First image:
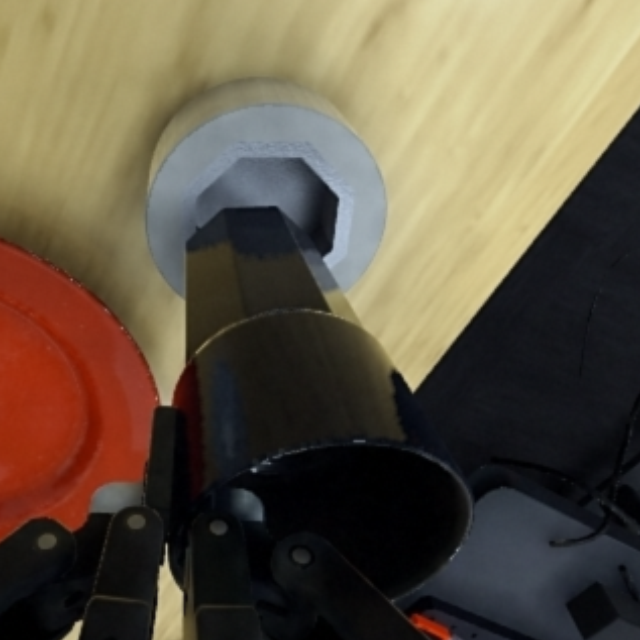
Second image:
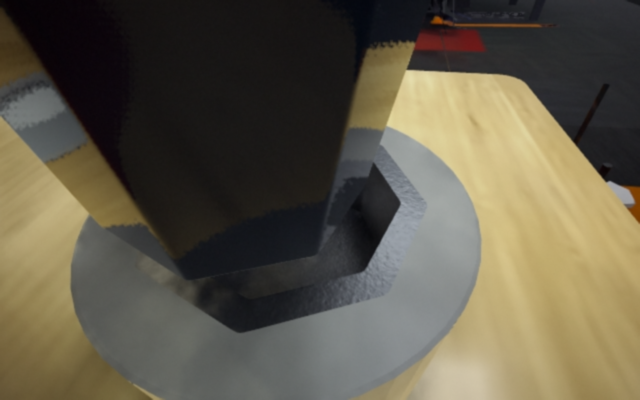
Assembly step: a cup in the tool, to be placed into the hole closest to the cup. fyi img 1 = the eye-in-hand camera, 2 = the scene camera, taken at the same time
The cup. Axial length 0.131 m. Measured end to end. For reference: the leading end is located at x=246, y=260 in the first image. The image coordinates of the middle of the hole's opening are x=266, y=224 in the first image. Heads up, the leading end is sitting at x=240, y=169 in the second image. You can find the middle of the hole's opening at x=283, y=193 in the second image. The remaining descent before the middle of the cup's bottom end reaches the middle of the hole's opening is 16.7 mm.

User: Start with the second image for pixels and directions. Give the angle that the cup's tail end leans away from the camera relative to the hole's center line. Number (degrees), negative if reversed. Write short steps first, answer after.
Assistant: Leading end at x=240, y=169
20 mm back along its center line: x=226, y=81
If it were straight, that would be at x=218, y=78
The difference has a component of 3.7 px towards the camera
At about 2.21 px/mm, that's 3.7 / 2.21 = 1.7 mm
Its tail end leans asin(1.7 / 20) = 5° that way, so its leading end points away from the camera
Final answer: -5
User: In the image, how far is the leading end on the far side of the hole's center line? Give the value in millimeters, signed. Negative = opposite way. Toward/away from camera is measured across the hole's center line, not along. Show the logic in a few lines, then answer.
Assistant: The second image: leading end at x=240, y=169, hole at x=283, y=193
The first image: leading end at x=246, y=260, hole at x=266, y=224
Let g be the gap along the axis, d the offset away from the second image's camera, and s the offset to the right in the second image
s ≈ -9.3 mm
In the second image it looks 6.3 mm out along the axis: 0.75 g + 0.66 d + 0.05 s = 6.3
In the first image it looks 12.1 mm out along the axis: 0.44 g - 0.85 d + 0.28 s = 12.1
Solving: g = 16.7 mm, d = -8.7 mm
Final answer: -8.7
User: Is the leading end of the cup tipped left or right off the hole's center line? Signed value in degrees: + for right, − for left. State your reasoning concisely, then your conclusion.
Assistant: Leading end at x=240, y=169
20 mm back along its center line: x=226, y=81
If it were straight, that would be at x=218, y=78
The difference has a component of 7.6 px right
At about 5.97 px/mm, that's 7.6 / 5.97 = 1.3 mm
Its tail end leans asin(1.3 / 20) = 4° that way, so its leading end points left
Final answer: -4
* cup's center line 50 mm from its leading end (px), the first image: x=267, y=338
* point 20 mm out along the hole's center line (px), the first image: x=272, y=245
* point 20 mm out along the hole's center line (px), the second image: x=275, y=130
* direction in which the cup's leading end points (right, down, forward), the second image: [-0.07, 0.68, 0.73]
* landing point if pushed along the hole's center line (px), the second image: x=252, y=221
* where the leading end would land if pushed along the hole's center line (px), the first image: x=243, y=242
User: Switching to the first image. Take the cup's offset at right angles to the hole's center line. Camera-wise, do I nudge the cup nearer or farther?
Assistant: nearer
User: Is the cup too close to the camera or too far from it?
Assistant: Too far
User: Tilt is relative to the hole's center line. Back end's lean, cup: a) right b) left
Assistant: a
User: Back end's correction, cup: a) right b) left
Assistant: b
